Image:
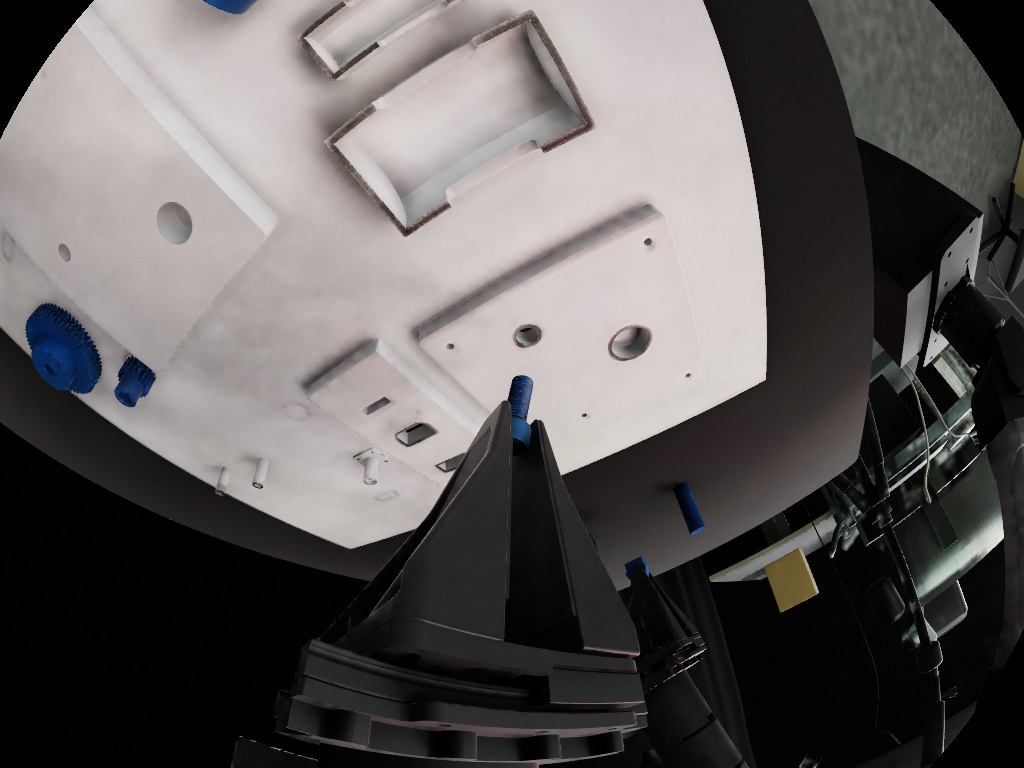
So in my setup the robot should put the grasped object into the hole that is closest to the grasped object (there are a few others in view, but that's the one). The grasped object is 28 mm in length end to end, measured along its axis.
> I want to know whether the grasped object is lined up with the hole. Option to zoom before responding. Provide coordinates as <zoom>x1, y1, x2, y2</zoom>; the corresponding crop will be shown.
<zoom>430, 290, 570, 430</zoom>
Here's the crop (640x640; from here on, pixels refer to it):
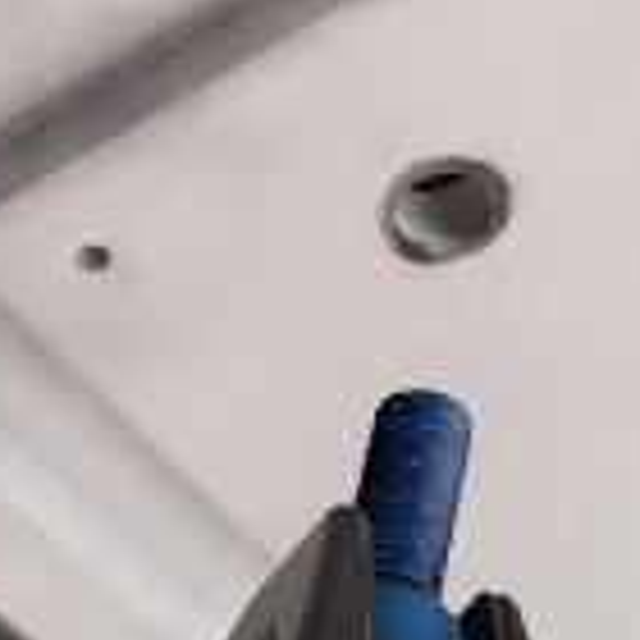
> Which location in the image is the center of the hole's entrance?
(444, 211)
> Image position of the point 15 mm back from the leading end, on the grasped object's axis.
(391, 570)
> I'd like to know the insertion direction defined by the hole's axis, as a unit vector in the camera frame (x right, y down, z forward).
[-0.14, -0.72, 0.68]
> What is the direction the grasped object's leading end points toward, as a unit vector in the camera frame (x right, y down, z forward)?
[0.18, -0.75, 0.63]
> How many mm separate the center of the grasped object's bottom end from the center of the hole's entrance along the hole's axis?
26.4 mm
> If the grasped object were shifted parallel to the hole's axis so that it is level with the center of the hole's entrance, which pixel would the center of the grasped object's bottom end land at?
(379, 214)
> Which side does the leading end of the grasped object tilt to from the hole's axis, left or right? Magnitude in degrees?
right, 19°
